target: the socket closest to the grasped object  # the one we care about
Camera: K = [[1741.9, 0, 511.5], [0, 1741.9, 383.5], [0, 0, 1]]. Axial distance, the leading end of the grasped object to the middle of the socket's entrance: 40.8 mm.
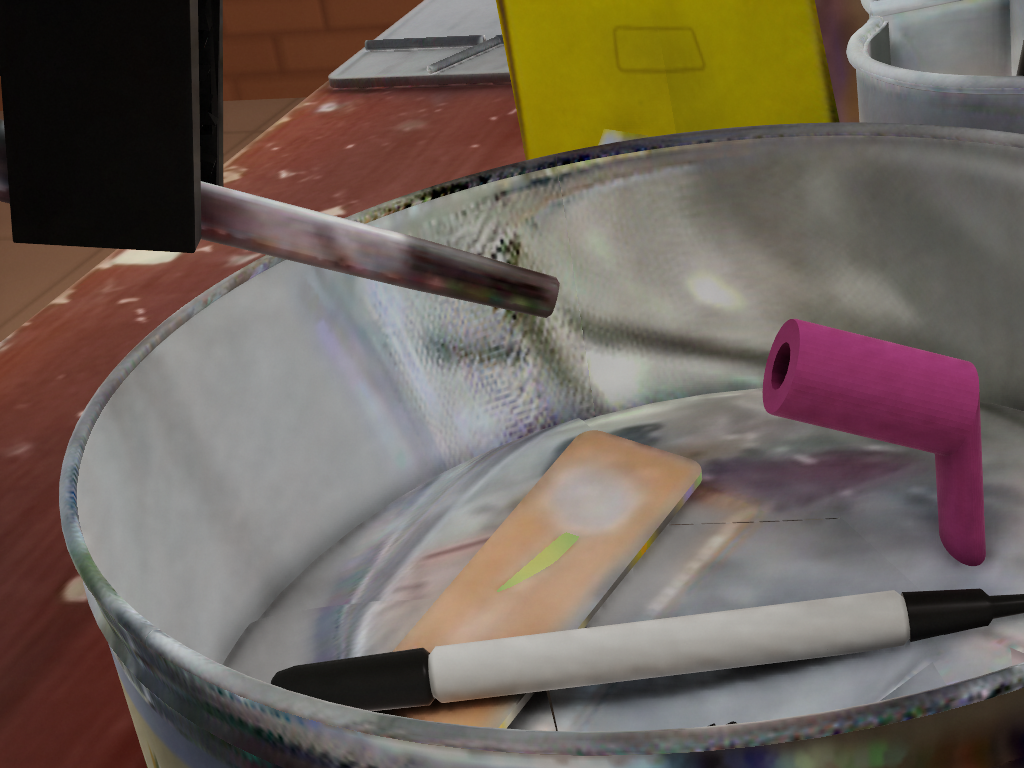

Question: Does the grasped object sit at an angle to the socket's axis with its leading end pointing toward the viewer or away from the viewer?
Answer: Toward

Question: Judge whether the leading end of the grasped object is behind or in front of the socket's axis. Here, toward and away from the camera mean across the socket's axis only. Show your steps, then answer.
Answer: Leading end at (555, 298), socket at (780, 366)
Gap along the axis ≈ 40.8 mm
Pushed straight in, it lands at (780, 353)
Its miss has a component of 3.3 px away from the viewer
Scale that way ≈ 1.78 px/mm
Offset = 3.3 / 1.78 = 1.9 mm
Final answer: Behind

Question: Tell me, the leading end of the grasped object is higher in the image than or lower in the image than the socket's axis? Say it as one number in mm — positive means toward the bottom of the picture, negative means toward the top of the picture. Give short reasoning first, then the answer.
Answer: Leading end at (555, 298), socket at (780, 366)
Gap along the axis ≈ 40.8 mm
Pushed straight in, it lands at (780, 353)
Its miss has a component of 12.4 px toward the top of the picture
Scale that way ≈ 5.81 px/mm
Offset = 12.4 / 5.81 = 2.1 mm
Final answer: -2.1

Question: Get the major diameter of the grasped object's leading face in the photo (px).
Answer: 42

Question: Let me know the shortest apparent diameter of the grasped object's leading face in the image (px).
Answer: 5

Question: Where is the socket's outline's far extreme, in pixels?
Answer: (773, 364)

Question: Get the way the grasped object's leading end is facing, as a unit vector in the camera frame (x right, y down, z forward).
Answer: [0.97, 0.23, 0.11]
